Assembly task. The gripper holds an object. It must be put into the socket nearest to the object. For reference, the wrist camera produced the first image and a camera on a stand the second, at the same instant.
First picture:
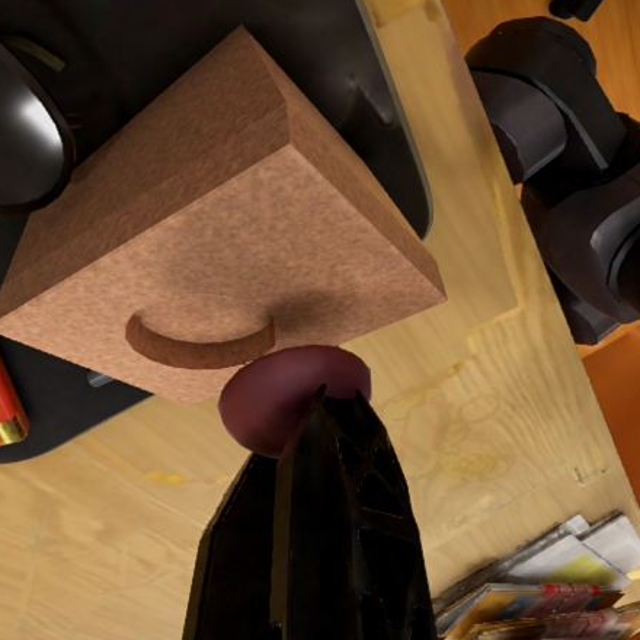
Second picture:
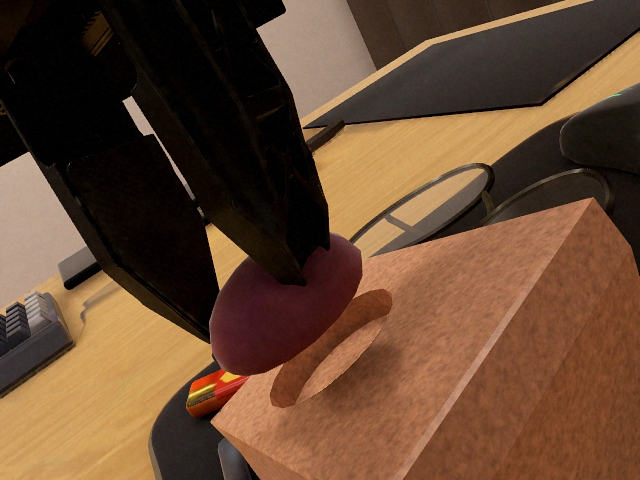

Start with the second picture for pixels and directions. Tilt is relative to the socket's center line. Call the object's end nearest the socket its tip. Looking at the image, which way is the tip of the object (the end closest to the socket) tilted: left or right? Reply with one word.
left
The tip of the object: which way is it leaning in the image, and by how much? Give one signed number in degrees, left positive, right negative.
2°
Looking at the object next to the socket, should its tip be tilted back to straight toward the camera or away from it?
Its tip should be tilted back toward the camera.
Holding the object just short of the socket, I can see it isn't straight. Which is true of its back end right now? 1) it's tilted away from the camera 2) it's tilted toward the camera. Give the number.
2
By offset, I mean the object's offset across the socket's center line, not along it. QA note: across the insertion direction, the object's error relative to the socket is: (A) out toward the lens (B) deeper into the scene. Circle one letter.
A
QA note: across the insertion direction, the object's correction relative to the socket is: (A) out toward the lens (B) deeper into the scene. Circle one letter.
B
